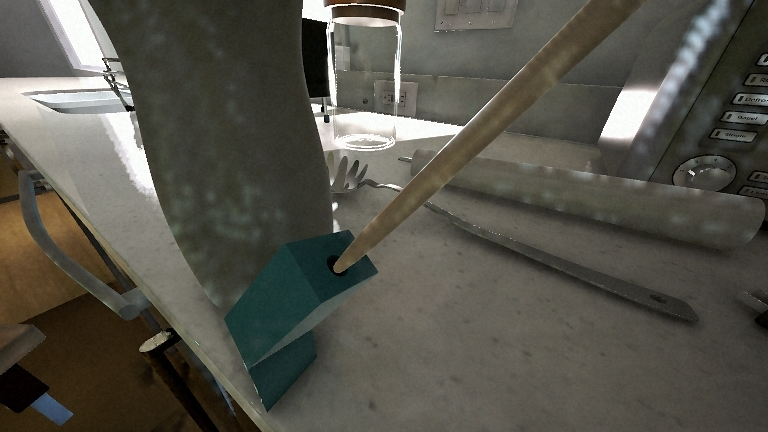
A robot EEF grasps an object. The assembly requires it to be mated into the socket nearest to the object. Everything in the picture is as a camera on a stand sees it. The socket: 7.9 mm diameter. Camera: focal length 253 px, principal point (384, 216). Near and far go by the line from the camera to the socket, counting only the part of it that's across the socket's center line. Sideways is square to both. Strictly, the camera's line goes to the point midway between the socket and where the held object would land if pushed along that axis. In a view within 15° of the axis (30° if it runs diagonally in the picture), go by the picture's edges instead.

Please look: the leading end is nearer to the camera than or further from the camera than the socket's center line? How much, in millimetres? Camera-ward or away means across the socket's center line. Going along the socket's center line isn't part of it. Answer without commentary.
Nearer, 10.1 mm

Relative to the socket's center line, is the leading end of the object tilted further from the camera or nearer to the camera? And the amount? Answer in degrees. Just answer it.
Nearer, 1°

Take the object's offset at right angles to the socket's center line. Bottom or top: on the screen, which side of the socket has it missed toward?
bottom

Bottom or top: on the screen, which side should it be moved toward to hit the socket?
top
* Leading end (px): (336, 270)
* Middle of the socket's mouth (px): (337, 265)
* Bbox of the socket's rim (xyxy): [326, 255, 348, 276]
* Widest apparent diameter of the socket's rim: 25 px
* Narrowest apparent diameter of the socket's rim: 17 px
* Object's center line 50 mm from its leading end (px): (489, 123)
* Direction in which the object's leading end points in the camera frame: [-0.65, 0.63, 0.43]
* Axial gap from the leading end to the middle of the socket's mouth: 7.2 mm
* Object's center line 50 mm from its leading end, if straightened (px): (488, 123)
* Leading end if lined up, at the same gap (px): (350, 252)
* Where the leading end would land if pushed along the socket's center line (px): (321, 284)
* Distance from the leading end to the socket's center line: 10.1 mm
